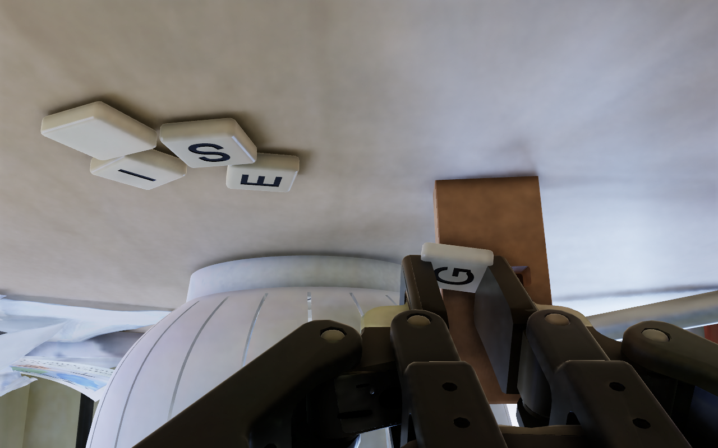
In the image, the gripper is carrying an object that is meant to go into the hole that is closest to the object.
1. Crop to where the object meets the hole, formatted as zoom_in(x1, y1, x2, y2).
zoom_in(260, 138, 570, 448)
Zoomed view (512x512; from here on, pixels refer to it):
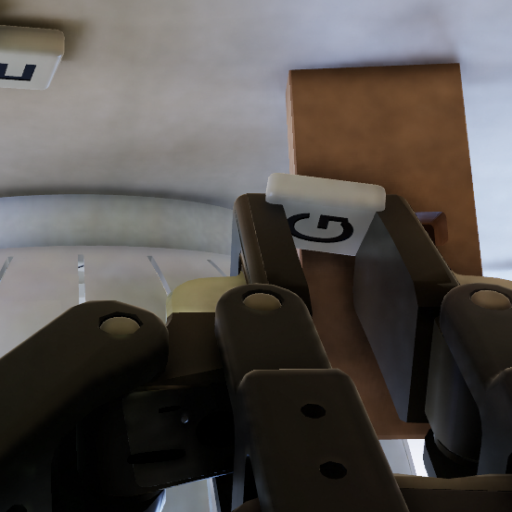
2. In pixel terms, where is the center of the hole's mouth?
(389, 230)
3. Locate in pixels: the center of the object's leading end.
(313, 240)
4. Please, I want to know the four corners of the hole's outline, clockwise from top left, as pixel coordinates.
(330, 215), (445, 211), (449, 245), (332, 249)
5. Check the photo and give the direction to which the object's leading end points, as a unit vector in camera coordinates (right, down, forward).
[0.01, 0.52, 0.85]
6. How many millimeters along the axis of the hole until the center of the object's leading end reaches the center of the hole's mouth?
Can't tell exactly when looking along the axis: probably 0 to 15 mm. A side view would settle it.
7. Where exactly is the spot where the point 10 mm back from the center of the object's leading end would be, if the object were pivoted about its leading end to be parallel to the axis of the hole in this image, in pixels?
(317, 229)
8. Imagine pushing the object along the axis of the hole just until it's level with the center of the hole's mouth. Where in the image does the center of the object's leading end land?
(311, 243)
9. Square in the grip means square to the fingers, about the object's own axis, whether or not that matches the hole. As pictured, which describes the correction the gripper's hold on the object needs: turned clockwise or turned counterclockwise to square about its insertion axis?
It needs to be turned counterclockwise.
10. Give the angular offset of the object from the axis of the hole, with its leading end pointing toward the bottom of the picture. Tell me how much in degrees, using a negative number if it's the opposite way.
15
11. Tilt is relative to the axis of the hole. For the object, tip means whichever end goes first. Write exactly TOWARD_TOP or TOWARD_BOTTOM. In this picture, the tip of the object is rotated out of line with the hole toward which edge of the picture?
TOWARD_BOTTOM
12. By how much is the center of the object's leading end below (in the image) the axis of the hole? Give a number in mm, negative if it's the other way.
2.3
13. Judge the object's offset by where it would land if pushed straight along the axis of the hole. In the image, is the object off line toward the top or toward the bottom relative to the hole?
Toward the bottom
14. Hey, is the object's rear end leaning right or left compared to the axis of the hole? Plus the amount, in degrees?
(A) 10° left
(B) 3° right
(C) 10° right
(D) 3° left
B
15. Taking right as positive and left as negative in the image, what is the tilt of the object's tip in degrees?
-3°
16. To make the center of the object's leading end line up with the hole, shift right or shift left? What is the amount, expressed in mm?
14.0 mm right
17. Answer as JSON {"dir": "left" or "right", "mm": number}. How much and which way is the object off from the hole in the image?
{"dir": "left", "mm": 14.0}
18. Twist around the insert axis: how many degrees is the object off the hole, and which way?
9°, clockwise
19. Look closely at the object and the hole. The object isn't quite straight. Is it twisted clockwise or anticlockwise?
clockwise
